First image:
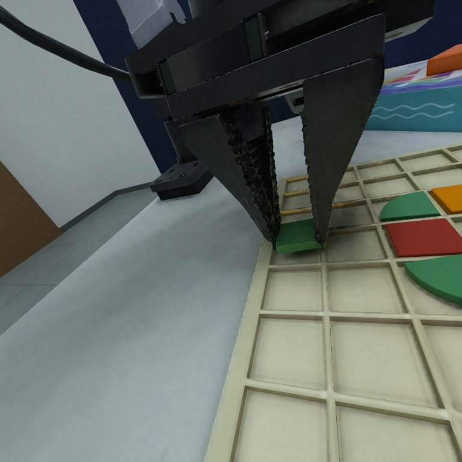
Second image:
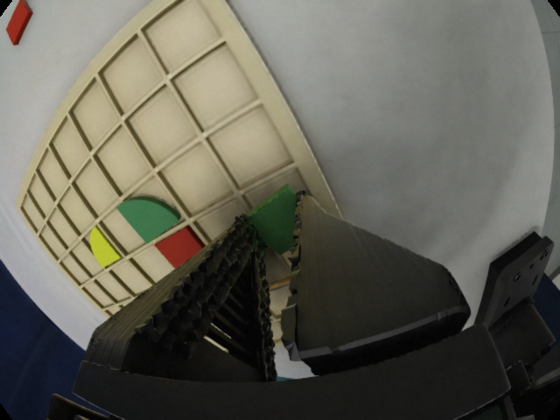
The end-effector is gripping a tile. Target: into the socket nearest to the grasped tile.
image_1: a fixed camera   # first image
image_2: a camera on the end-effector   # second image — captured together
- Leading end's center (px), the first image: [297, 238]
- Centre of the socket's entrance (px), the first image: [295, 247]
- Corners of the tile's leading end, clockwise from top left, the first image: [274, 231], [315, 224], [326, 246], [277, 254]
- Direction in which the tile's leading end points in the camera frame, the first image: [0.26, 0.85, 0.45]
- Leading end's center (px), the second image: [283, 219]
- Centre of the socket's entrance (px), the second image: [283, 206]
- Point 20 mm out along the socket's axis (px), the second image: [283, 231]
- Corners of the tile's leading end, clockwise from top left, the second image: [242, 216], [287, 182], [323, 221], [279, 249]
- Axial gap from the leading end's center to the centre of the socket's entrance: 3.6 mm
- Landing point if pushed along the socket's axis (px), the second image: [283, 215]
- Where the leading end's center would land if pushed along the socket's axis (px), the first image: [298, 243]
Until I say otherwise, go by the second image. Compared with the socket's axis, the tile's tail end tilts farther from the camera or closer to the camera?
Farther
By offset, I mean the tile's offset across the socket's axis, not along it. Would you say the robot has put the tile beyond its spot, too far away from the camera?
Yes
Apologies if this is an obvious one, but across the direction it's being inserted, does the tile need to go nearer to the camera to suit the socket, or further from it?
nearer
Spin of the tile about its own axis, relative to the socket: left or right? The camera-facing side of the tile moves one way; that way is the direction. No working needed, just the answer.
Left
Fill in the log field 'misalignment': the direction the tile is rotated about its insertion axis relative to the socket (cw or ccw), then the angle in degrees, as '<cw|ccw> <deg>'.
ccw 12
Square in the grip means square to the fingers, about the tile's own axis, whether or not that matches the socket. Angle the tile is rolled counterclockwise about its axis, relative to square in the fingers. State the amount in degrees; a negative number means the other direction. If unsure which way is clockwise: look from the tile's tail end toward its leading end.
18
